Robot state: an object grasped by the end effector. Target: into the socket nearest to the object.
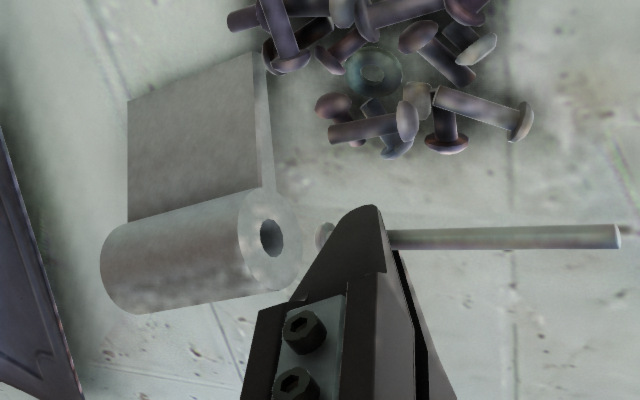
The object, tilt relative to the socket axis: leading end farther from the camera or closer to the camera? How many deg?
10° farther

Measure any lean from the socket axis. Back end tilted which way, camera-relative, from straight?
Toward the camera.

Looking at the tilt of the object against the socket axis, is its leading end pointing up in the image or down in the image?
Up

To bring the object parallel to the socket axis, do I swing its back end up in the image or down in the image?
Up

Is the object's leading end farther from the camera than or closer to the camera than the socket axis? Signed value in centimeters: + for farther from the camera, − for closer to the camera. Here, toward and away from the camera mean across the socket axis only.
-0.3

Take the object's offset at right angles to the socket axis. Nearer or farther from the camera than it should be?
nearer

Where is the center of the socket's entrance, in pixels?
(271, 238)

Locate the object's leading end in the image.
(320, 239)

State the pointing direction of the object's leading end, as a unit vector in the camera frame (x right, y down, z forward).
[-0.73, 0.05, 0.68]

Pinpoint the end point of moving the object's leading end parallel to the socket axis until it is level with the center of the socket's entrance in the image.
(266, 250)
